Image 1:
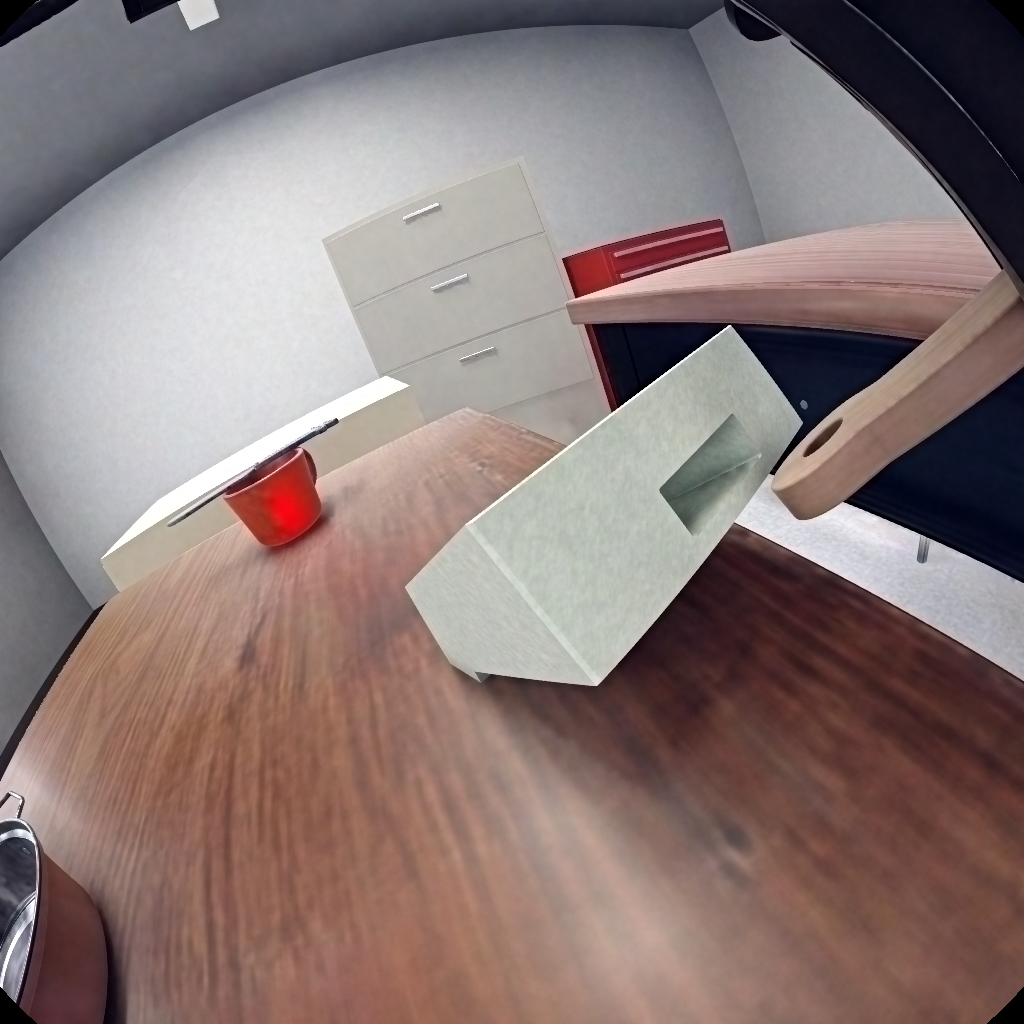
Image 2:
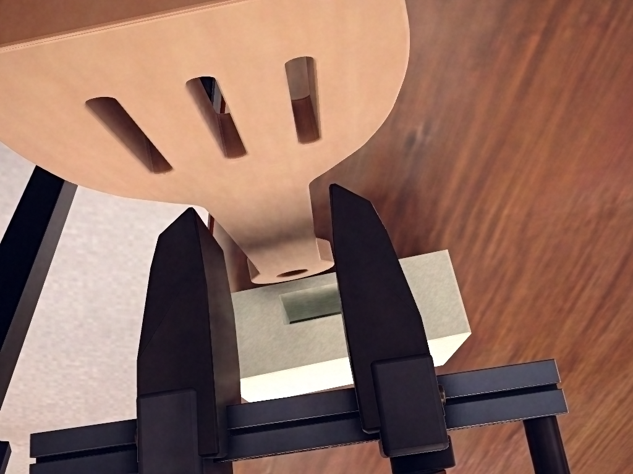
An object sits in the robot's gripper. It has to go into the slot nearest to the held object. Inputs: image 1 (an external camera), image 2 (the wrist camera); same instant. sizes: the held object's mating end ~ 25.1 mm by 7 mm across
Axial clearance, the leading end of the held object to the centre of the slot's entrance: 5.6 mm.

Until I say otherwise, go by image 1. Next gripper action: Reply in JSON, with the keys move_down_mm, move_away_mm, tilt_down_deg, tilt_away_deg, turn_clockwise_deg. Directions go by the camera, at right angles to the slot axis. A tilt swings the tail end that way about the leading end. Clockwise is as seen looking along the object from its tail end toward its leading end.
{"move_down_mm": -8.1, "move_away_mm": -10.5, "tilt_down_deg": 8, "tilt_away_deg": 2, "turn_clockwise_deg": 1}
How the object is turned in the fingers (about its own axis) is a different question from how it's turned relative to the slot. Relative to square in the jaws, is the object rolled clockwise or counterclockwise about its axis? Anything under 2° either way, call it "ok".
counterclockwise
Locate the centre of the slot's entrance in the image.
x=716, y=469
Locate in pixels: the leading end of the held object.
x=787, y=486
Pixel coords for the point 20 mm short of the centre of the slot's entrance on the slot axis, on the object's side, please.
x=801, y=424
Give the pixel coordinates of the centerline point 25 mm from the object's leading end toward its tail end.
x=888, y=414
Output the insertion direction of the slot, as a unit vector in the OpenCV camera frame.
[-0.33, 0.27, 0.90]
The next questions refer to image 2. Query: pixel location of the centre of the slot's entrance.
x=324, y=301
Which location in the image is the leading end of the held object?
x=293, y=268
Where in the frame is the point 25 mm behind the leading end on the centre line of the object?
x=287, y=254
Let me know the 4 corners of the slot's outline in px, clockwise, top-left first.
x=278, y=294, x=364, y=277, x=371, y=307, x=283, y=325
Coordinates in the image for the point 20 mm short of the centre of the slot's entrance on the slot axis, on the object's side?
x=321, y=283
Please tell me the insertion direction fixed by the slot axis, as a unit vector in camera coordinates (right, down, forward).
[0.05, 0.34, 0.94]
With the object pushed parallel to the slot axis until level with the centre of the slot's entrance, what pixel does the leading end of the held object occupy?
x=295, y=273
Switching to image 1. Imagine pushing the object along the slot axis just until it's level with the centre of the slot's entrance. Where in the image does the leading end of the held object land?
x=766, y=495
